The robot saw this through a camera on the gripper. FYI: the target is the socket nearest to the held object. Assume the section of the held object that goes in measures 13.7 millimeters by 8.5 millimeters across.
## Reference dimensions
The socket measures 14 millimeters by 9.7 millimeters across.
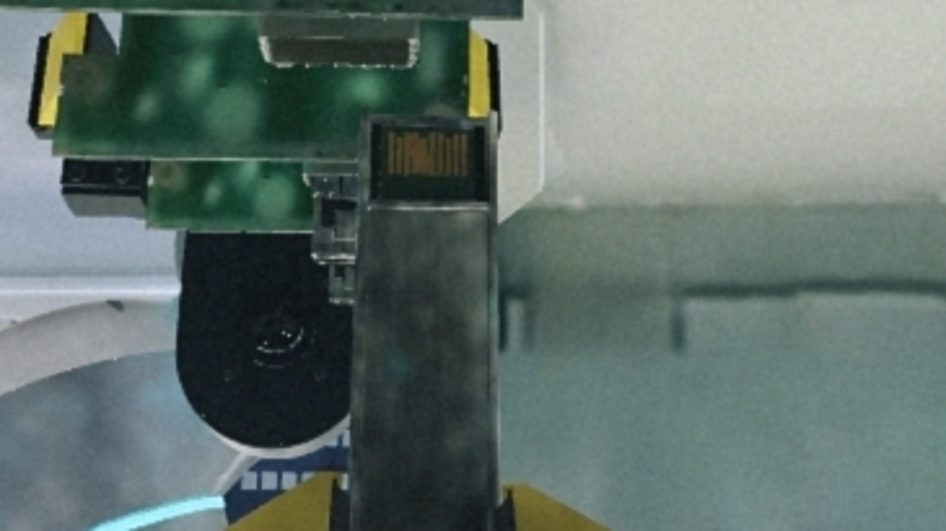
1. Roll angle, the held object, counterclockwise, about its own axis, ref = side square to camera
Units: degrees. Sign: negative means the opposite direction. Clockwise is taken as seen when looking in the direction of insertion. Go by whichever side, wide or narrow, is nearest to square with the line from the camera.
-4
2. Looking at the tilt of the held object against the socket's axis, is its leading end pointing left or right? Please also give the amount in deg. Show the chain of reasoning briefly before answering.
Leading end at (427, 111)
30 mm back along its center line: (423, 424)
If it were straight, that would be at (423, 424)
The difference has a component of 0.5 px left
At about 10.64 px/mm, that's 0.5 / 10.64 = 0.0 mm
Its rear end leans asin(0.0 / 30) = 0° that way
So: 0°
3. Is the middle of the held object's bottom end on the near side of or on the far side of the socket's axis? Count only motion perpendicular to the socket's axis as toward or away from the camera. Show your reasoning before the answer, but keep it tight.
Leading end at (427, 111), socket at (340, 51)
Gap along the axis ≈ 5.1 mm
Pushed straight in, it lands at (428, 63)
Its miss has a component of 9.8 px to the far side
Scale that way ≈ 2.61 px/mm
Offset = 9.8 / 2.61 = 3.8 mm
So: Far side
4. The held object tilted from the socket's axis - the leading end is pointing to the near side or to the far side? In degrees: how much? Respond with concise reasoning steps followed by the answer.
If it were straight, the held object would be seen about 77° from end-on
It's seen about 77° from end-on
Its rear end leans 77 - 77 = 0°
So: 0°
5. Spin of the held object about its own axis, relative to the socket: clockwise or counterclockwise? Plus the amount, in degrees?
Clockwise, 2°
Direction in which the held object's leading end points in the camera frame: [0.00, -0.94, 0.34]
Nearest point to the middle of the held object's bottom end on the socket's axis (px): (338, 101)
